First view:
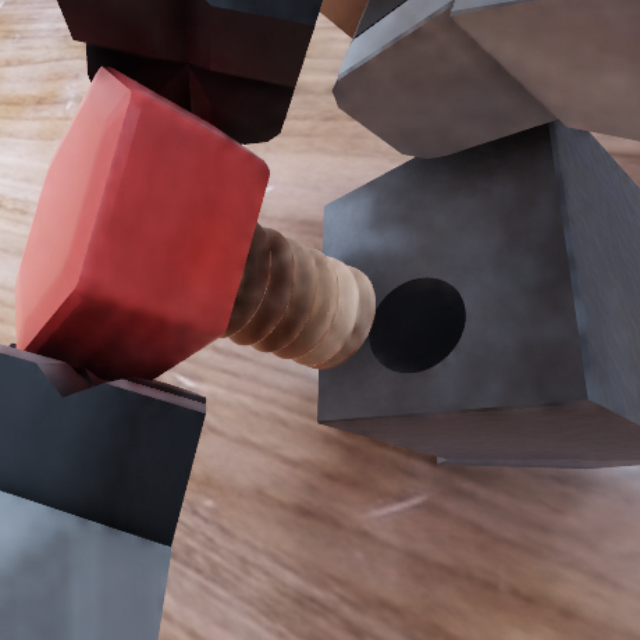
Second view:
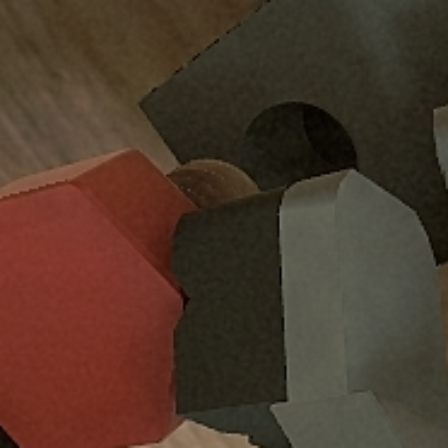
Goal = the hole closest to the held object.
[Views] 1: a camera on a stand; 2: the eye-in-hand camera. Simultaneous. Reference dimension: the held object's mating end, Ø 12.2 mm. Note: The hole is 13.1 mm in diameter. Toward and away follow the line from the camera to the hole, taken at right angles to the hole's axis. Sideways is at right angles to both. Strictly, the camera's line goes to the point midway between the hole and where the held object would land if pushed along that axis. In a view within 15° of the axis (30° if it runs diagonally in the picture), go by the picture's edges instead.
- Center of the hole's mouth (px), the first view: [413, 324]
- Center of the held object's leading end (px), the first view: [334, 319]
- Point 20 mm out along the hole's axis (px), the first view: [307, 273]
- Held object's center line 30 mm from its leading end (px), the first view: [96, 226]
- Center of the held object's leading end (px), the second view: [216, 215]
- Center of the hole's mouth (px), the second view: [297, 162]
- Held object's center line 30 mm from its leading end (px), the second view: [72, 313]
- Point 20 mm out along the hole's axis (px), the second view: [227, 214]
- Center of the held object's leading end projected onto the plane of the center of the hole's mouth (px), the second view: [268, 177]
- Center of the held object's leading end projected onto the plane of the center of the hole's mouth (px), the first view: [411, 353]
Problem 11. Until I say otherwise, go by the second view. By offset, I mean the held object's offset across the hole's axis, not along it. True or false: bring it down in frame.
False
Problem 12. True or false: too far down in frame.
True
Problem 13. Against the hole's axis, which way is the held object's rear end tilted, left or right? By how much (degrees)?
Left, 2°
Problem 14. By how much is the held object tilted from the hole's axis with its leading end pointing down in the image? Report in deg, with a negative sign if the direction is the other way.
0
